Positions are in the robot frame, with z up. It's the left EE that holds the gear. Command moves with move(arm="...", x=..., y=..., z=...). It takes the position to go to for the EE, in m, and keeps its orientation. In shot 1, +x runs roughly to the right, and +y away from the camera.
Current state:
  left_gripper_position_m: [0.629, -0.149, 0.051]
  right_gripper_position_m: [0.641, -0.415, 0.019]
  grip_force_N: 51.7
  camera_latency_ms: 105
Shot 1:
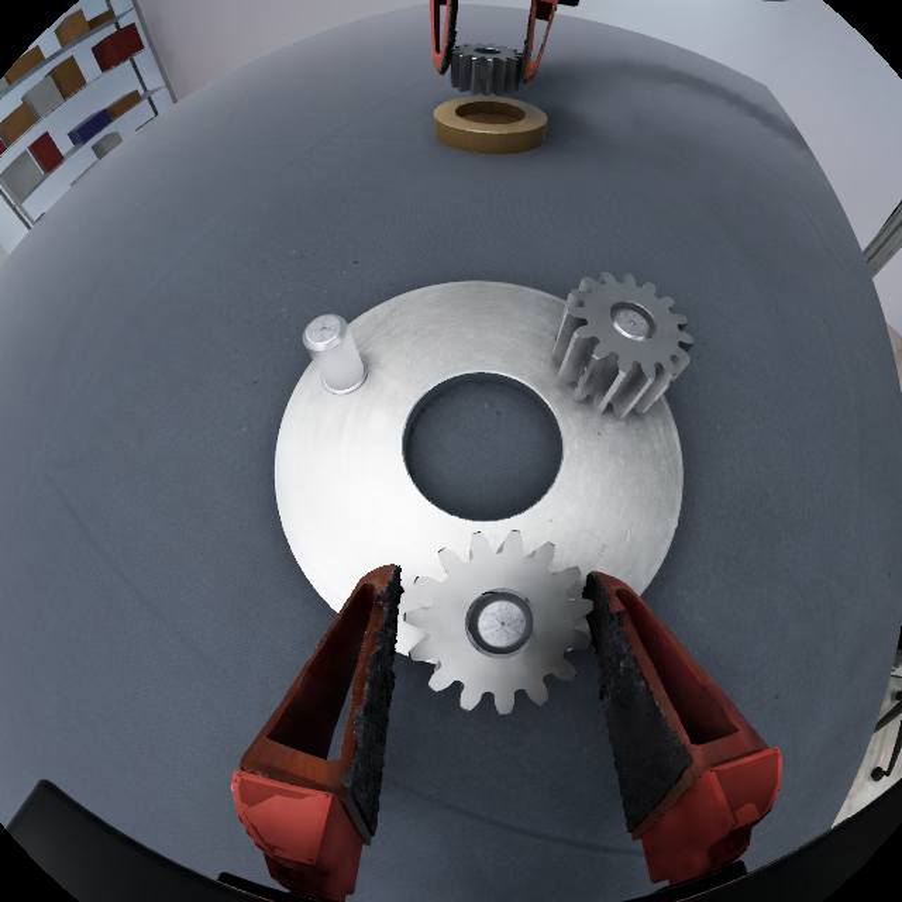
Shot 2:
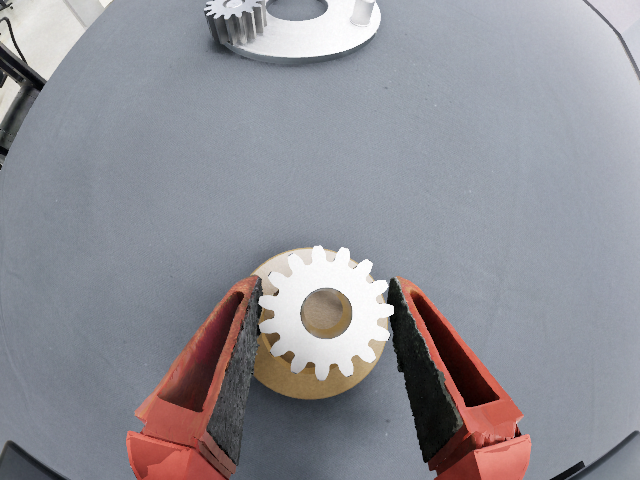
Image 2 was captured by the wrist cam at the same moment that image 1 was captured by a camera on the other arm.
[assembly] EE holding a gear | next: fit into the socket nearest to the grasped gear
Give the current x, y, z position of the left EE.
[0.629, -0.149, 0.051]
